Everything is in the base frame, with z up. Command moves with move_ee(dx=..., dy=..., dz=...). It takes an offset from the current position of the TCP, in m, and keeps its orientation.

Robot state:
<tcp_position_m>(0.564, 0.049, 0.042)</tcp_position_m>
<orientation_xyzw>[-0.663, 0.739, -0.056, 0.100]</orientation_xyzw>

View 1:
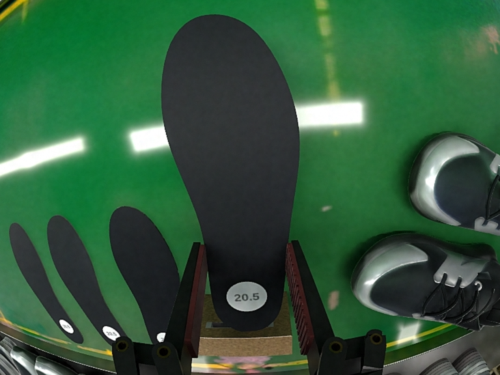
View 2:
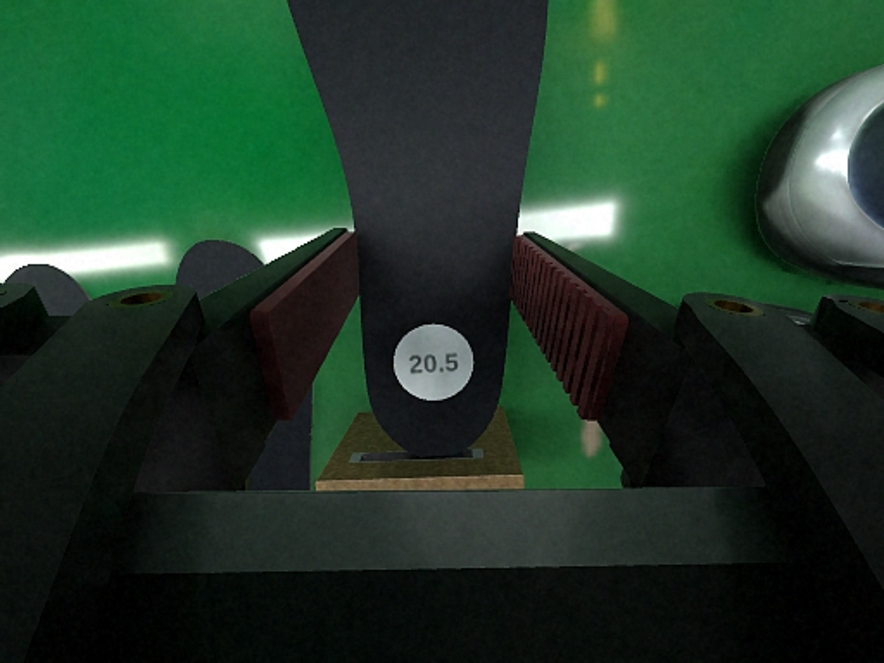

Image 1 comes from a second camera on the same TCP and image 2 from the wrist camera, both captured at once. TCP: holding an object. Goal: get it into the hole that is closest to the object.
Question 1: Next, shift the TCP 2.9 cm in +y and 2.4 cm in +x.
move_ee(dx=0.024, dy=0.029, dz=0.000)
